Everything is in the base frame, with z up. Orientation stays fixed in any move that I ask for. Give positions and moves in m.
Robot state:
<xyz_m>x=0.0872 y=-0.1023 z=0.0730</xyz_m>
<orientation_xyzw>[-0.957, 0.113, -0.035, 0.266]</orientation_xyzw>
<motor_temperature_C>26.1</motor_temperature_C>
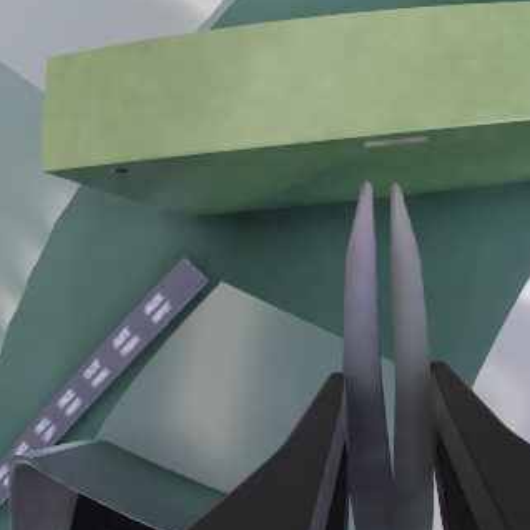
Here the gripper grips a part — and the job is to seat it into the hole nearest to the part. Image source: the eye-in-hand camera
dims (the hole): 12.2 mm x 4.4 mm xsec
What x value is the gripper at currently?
0.0872

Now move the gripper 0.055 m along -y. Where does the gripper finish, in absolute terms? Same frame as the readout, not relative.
x=0.0872 y=-0.1573 z=0.0730

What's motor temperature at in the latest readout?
26.1 C
